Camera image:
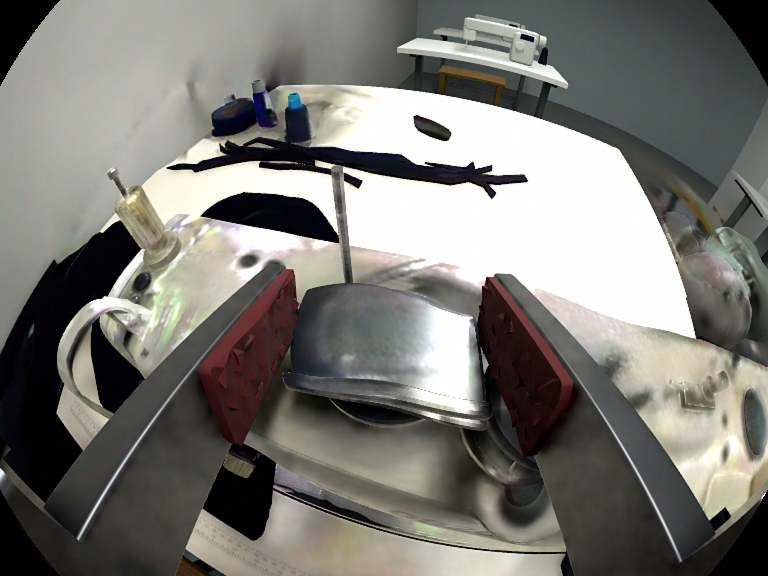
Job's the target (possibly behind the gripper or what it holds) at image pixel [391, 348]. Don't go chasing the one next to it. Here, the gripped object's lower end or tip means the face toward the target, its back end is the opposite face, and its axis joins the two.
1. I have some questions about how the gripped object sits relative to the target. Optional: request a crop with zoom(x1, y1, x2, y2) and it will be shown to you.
zoom(220, 180, 540, 500)
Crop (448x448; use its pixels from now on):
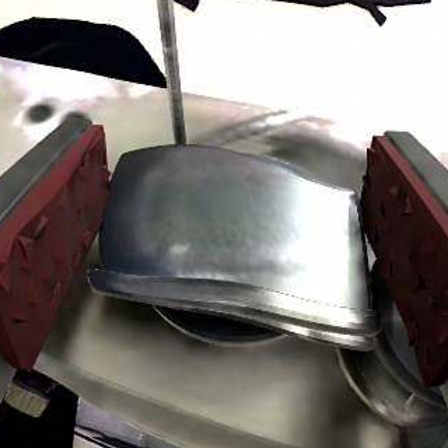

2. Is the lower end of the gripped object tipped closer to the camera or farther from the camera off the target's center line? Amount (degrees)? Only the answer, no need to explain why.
1° farther

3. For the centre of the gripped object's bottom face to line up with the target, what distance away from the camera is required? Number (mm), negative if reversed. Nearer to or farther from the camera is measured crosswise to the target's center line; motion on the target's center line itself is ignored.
1.8

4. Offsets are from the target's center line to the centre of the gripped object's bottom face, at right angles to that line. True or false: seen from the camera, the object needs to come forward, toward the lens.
False

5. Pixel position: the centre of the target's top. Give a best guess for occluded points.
[239, 236]

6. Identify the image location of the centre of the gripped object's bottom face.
[238, 235]

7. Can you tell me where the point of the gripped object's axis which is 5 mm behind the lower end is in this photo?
[239, 223]

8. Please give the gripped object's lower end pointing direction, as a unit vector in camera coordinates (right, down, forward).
[-0.01, 0.56, 0.83]

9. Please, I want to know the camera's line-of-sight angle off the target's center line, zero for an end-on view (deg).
23

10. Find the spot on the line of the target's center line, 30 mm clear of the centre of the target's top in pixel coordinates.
[245, 141]

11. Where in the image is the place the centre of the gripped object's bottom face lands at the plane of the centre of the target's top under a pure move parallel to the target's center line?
[237, 245]

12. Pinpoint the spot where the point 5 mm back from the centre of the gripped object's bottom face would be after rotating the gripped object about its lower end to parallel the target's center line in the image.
[239, 223]
